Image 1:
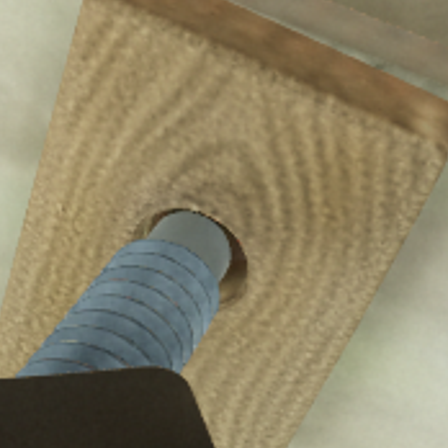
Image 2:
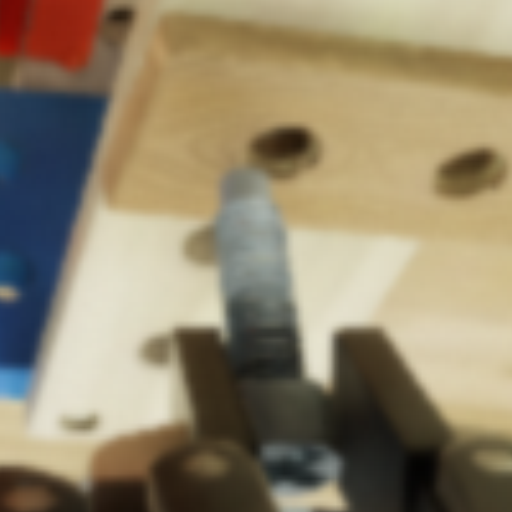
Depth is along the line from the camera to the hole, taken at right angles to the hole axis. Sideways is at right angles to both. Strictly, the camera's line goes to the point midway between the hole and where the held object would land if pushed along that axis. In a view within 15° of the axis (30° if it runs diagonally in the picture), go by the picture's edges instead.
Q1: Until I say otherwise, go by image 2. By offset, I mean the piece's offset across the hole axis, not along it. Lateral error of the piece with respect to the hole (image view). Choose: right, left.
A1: Left
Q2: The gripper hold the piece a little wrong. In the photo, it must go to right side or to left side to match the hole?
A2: Right side
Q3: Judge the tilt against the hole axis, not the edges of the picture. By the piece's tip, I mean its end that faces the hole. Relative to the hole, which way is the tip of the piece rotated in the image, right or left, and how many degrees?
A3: Right, 3 degrees
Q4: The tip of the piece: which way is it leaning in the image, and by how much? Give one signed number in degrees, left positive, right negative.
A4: -3°
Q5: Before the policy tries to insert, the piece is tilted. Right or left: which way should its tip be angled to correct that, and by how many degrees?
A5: Left, 3 degrees
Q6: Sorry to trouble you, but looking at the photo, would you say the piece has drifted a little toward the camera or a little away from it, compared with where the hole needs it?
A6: toward
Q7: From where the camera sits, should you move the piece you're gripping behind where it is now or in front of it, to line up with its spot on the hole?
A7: Behind
